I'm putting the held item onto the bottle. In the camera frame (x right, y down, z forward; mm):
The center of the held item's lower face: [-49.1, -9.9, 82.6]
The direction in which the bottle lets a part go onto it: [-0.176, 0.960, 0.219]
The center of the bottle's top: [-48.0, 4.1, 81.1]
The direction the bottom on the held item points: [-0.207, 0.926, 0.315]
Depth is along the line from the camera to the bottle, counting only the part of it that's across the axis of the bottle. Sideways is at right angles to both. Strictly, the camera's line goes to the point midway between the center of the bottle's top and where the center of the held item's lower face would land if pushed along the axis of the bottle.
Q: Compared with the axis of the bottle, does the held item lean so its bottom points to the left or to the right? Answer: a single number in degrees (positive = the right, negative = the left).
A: 1

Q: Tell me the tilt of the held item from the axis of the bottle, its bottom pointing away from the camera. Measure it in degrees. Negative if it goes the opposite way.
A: 6

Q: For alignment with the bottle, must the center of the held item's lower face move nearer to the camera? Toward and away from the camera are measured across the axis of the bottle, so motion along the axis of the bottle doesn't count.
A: Yes

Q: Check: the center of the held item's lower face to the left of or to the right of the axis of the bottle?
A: Left
